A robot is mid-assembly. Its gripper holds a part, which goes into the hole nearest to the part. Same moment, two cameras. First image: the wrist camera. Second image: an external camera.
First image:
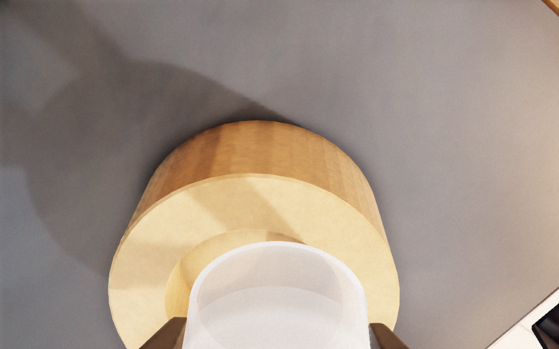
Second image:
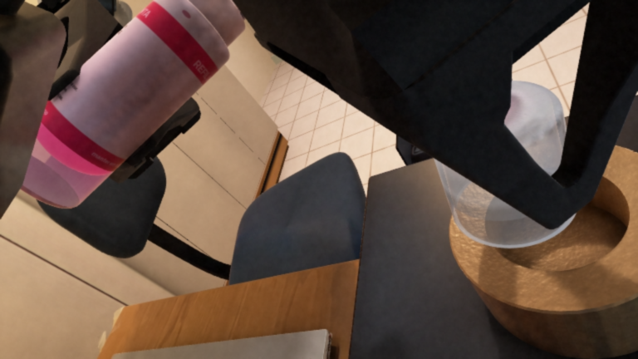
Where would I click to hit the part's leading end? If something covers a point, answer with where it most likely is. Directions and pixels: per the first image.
(277, 308)
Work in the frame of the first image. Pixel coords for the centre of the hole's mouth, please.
(253, 306)
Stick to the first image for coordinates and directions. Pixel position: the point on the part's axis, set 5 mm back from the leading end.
(277, 327)
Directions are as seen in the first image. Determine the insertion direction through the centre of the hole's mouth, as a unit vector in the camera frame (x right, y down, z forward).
[0.01, -0.42, 0.91]
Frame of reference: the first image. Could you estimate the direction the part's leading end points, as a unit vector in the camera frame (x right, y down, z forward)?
[0.02, -0.54, 0.84]
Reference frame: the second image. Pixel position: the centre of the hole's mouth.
(549, 214)
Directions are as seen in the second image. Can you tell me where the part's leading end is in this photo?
(510, 202)
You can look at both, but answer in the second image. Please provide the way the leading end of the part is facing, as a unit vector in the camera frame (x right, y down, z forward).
[0.44, 0.70, 0.56]
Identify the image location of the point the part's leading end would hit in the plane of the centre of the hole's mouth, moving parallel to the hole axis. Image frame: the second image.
(519, 221)
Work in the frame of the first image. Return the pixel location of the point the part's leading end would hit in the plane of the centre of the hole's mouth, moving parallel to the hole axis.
(278, 279)
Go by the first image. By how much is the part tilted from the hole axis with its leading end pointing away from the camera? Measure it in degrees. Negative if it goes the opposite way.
-7.6
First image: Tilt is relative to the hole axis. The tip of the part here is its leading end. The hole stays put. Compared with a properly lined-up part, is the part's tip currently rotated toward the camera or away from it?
The tip is rotated 7.6° toward the camera.
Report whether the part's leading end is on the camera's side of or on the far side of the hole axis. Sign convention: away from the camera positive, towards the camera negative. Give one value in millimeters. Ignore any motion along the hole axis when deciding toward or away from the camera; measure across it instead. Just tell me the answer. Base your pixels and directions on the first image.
-7.4
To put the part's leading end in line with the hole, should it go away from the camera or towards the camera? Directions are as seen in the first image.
away
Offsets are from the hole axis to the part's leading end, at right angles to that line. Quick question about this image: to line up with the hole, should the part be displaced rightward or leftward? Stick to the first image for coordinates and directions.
It should be displaced leftward.
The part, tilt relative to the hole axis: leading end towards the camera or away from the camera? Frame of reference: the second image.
towards
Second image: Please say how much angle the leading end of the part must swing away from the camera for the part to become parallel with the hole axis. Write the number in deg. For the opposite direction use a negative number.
+3.3
